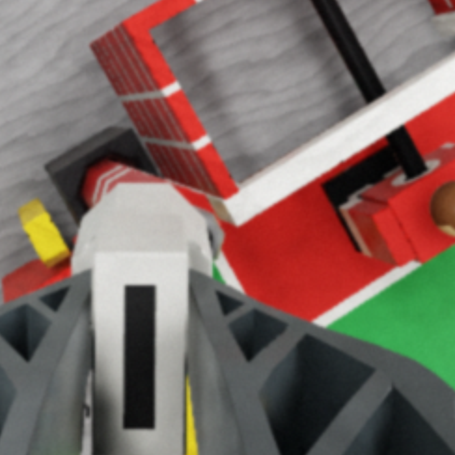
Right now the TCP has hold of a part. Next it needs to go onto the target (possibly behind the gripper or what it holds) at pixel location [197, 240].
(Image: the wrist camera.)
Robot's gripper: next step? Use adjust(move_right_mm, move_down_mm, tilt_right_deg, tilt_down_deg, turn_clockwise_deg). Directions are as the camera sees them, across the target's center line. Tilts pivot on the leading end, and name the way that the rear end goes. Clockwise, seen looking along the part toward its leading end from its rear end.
adjust(7.5, 0.1, 9, -9, 0)
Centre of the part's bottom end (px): (143, 242)
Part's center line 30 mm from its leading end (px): (140, 326)
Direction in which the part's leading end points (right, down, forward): [0.00, -0.08, 1.00]
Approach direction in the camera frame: [-0.16, 0.08, 0.98]
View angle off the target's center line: 13°

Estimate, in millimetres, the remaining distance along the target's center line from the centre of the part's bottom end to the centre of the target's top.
Can't tell exactly from nearly end-on: about 0 to 7 mm. A side view would settle it.
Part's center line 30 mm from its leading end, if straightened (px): (187, 278)
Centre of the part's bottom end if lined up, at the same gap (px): (200, 242)
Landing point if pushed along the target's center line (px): (141, 241)
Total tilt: 13°
